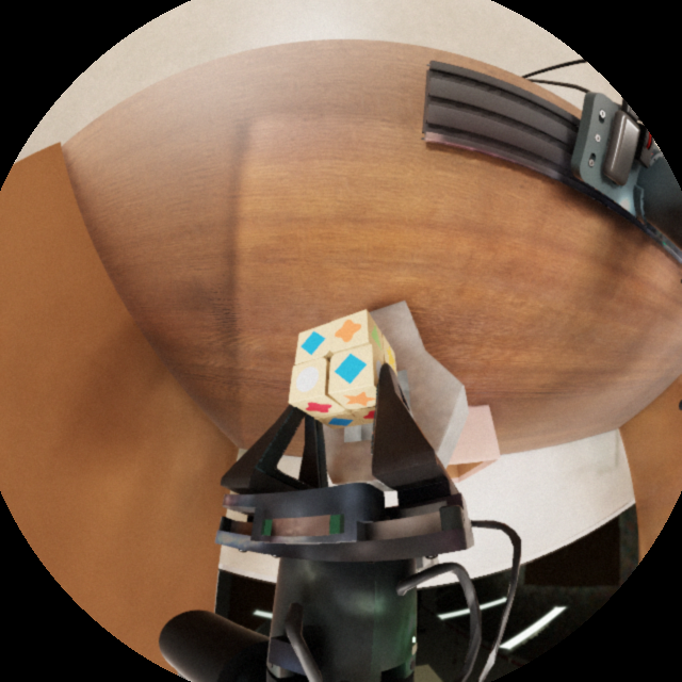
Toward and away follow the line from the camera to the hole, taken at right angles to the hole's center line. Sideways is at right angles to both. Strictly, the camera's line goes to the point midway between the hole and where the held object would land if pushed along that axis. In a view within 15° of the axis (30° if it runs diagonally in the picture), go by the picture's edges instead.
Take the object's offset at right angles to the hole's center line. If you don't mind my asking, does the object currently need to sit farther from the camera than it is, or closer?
closer
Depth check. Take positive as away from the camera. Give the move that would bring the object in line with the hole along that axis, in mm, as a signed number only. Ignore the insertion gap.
-2
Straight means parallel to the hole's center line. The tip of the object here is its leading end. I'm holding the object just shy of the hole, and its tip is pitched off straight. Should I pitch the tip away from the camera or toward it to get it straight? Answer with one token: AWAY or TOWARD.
TOWARD
